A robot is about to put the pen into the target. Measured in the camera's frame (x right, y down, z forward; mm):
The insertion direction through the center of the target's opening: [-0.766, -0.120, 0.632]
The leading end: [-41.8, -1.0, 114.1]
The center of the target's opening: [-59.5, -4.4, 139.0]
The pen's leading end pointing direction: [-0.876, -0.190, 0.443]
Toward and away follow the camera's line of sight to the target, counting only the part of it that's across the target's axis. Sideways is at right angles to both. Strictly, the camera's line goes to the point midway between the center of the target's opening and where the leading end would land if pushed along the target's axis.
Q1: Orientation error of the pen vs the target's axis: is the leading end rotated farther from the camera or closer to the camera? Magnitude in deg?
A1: closer, 13°
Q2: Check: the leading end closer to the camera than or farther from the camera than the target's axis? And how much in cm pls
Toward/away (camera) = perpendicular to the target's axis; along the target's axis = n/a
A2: closer, 0.8 cm
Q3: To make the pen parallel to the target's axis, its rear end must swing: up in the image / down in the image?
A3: up
